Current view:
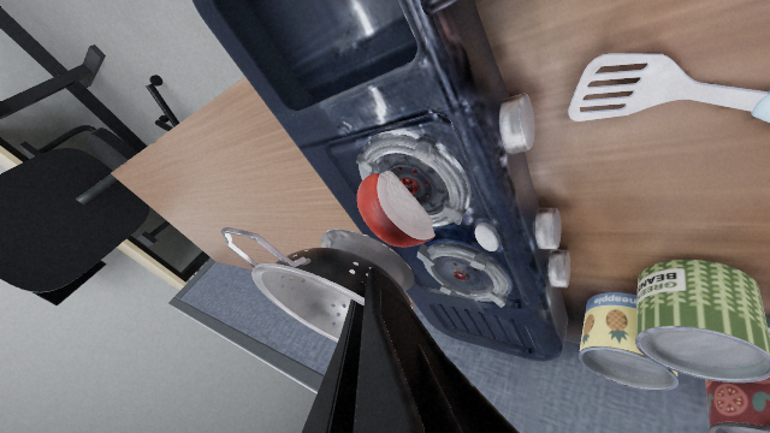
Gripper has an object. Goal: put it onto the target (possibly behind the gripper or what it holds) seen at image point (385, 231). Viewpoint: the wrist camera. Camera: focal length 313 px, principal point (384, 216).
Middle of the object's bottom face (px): (366, 261)
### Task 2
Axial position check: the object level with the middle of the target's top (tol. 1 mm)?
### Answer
No
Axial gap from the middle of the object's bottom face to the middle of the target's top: 0.025 m
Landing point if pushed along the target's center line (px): (386, 230)
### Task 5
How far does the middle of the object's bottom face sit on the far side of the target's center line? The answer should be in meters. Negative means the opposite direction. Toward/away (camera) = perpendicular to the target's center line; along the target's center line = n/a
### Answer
-0.003
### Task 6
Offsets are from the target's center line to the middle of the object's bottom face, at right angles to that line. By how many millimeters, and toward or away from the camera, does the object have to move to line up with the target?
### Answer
3 mm away from the camera.
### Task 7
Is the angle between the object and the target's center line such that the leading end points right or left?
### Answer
Left
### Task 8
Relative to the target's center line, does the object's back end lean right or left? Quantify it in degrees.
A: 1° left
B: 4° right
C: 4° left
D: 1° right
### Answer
B
